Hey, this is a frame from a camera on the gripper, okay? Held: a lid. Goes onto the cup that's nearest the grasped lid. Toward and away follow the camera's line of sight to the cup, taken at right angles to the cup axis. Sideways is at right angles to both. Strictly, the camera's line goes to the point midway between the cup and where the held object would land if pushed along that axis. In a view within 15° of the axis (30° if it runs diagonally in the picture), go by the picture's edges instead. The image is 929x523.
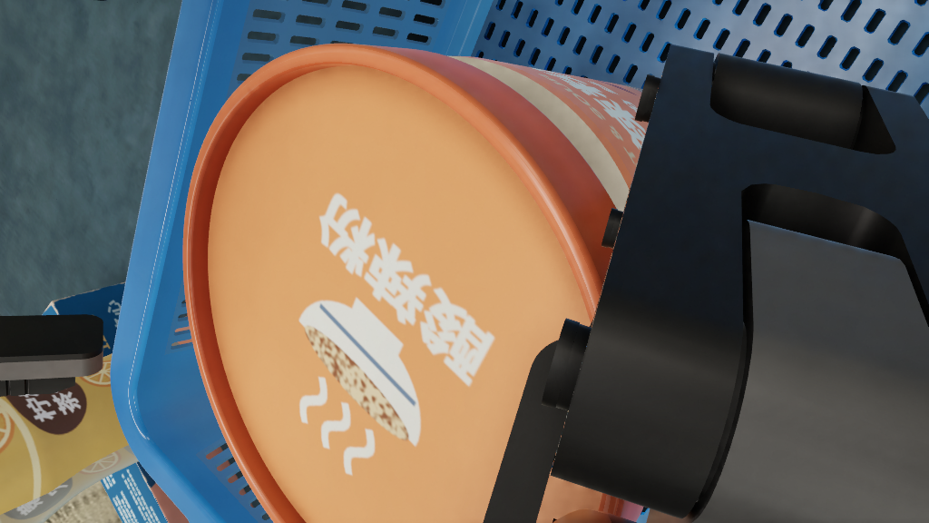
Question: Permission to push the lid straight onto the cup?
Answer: Not yet. Tilt the lid's back end 5 degrees nearer to the camera, pivoting on its leading end. Shift the lid 0.0087 m toward the top of the picture and 0.0107 m further from the camera. Then push it straight on.
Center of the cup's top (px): (448, 276)
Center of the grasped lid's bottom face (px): (407, 335)
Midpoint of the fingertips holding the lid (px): (636, 378)
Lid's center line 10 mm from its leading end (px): (373, 350)
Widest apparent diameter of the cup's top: 433 px
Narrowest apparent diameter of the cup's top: 342 px
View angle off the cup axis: 39 degrees
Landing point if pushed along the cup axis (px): (493, 294)
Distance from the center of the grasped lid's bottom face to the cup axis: 0.0138 m
